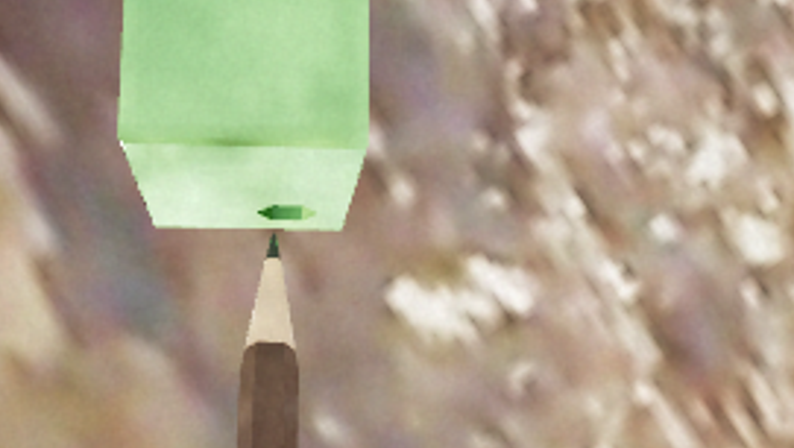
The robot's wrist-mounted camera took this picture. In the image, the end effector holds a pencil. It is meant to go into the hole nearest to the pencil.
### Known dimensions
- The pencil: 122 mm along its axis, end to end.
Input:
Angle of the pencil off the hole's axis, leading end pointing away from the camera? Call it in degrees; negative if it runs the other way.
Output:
13.4
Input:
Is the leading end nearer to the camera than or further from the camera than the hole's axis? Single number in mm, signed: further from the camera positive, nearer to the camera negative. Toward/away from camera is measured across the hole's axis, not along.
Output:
-1.8
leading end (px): [273, 233]
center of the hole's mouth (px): [287, 213]
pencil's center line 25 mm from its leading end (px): [267, 419]
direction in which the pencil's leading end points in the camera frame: [0.02, -0.92, 0.40]
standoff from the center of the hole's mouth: 3.3 mm
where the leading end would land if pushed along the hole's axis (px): [274, 209]
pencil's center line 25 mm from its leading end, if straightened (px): [270, 428]
